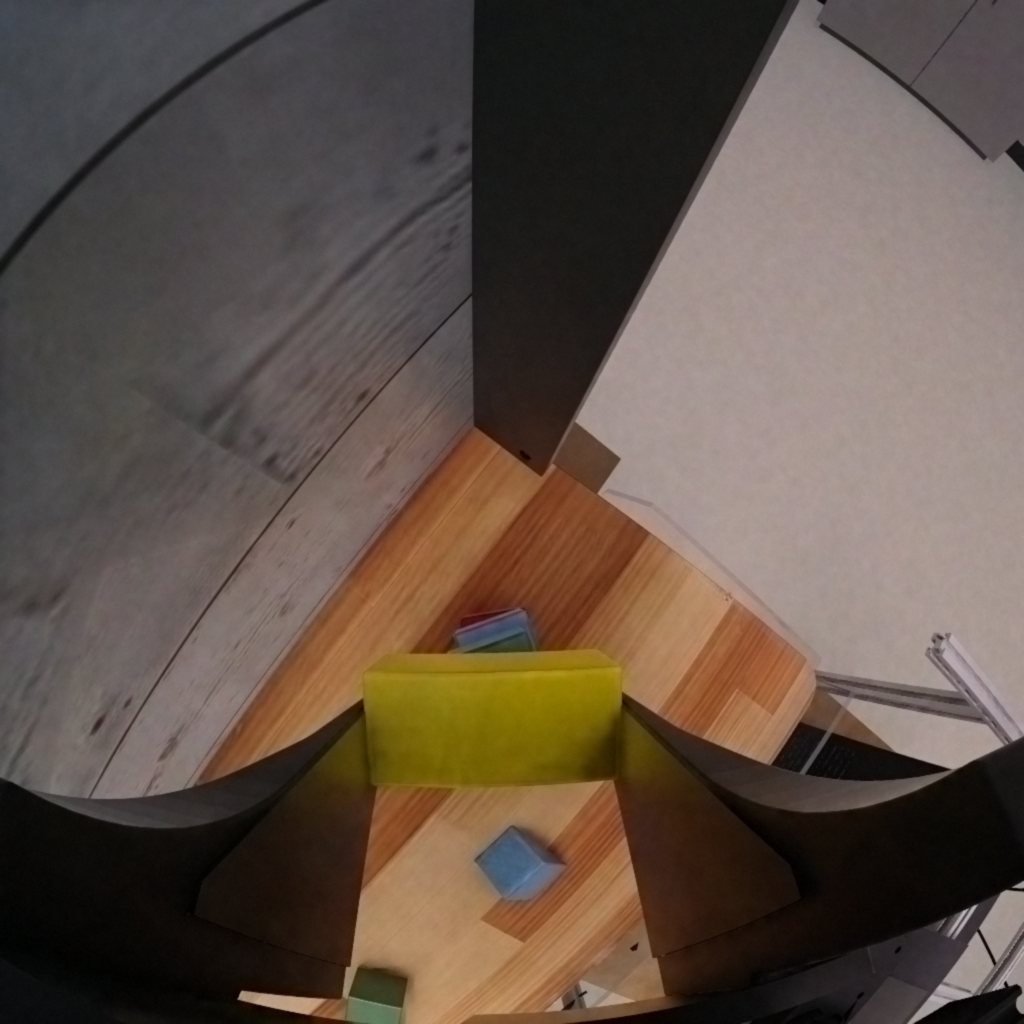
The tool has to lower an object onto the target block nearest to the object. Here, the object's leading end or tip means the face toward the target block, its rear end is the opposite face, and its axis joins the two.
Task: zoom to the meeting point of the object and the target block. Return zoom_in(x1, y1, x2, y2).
zoom_in(330, 560, 690, 920)
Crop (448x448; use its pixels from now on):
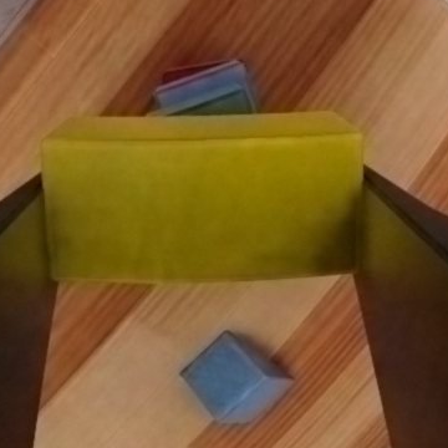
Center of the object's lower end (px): (203, 176)
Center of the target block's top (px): (211, 158)
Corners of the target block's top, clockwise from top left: (139, 125), (244, 88), (282, 189), (178, 227)
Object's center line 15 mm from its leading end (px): (203, 194)
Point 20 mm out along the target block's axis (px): (214, 173)
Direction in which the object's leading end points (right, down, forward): [-0.04, 0.11, 0.99]

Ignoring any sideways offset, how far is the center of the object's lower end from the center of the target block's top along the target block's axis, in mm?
Unclear from nearly end-on: probably 10 to 28 mm. A side view would help.
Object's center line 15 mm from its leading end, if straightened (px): (205, 191)
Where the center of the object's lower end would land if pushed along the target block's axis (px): (200, 160)

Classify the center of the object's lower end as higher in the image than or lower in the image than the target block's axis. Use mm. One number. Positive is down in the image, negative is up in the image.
0

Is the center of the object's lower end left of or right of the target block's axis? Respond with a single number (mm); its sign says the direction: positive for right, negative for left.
-3

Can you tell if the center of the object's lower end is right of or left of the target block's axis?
Left

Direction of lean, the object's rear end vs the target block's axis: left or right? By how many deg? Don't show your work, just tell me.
Left, 1 degree

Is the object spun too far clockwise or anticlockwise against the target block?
clockwise

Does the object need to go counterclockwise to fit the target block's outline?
Yes

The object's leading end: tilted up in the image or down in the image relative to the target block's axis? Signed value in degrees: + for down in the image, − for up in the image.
-3

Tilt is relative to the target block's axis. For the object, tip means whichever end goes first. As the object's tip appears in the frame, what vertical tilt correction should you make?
Tip tilted down
